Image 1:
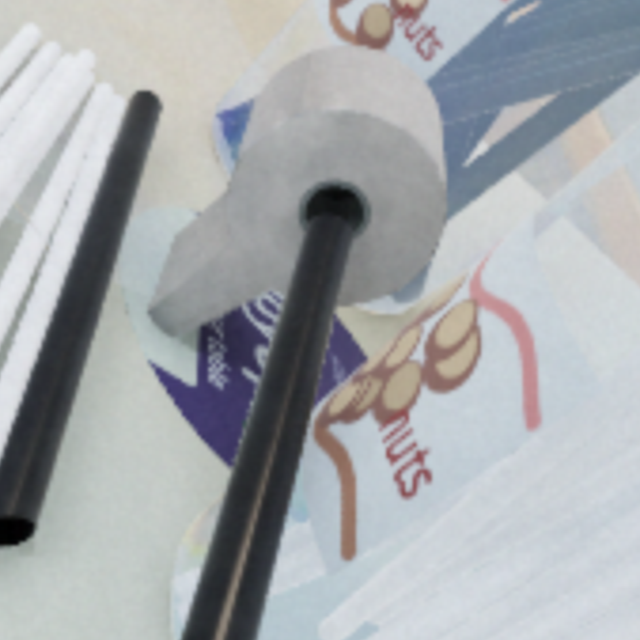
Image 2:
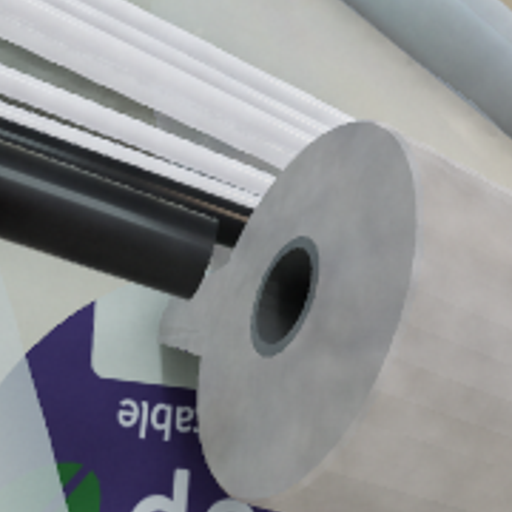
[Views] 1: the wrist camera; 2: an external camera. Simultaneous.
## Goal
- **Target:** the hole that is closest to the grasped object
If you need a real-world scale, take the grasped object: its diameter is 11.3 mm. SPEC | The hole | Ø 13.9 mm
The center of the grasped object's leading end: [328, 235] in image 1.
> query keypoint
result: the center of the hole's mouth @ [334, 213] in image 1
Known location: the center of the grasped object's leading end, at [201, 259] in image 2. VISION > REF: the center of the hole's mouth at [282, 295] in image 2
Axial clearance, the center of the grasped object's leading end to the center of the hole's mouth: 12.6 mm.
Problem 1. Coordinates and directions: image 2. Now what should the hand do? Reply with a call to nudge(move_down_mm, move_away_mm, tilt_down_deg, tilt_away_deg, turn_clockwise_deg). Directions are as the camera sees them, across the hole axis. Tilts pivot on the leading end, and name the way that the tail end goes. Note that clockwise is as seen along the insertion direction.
nudge(0.5, -0.5, -2, -6, 0)
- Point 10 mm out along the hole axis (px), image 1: [332, 231]
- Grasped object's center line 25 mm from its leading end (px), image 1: [312, 293]
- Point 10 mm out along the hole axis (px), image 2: [218, 270]
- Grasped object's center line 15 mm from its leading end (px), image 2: [90, 220]
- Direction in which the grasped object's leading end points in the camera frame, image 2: [0.92, 0.34, 0.21]
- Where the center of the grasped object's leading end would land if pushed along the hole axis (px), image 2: [282, 291]
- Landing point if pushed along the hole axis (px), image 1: [331, 212]
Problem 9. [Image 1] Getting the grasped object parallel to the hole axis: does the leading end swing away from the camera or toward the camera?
Away
